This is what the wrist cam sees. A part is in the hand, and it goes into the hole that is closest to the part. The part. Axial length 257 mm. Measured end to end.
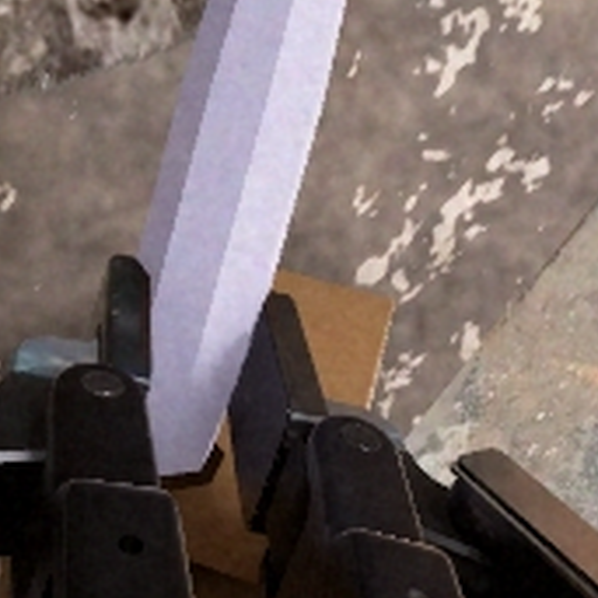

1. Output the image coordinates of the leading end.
(159, 439)
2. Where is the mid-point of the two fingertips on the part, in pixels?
(187, 321)
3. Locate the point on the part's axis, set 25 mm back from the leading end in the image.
(191, 319)
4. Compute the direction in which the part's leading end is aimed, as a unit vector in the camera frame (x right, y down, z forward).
[-0.24, 0.92, 0.29]
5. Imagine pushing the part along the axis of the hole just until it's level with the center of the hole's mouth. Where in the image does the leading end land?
(155, 461)
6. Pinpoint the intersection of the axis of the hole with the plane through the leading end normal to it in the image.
(163, 428)
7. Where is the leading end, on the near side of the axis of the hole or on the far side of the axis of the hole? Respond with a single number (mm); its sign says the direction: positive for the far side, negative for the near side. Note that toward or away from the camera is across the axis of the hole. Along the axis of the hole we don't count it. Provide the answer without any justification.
-3.6
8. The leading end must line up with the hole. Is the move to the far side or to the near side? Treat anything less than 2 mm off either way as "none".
far side
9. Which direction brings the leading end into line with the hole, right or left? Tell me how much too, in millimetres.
0.4 mm right
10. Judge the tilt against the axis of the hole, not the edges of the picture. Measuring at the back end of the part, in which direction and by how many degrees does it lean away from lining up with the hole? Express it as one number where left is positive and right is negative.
-5°
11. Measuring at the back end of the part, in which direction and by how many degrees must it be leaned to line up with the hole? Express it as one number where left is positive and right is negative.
+5°
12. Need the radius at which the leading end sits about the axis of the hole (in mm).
3.7
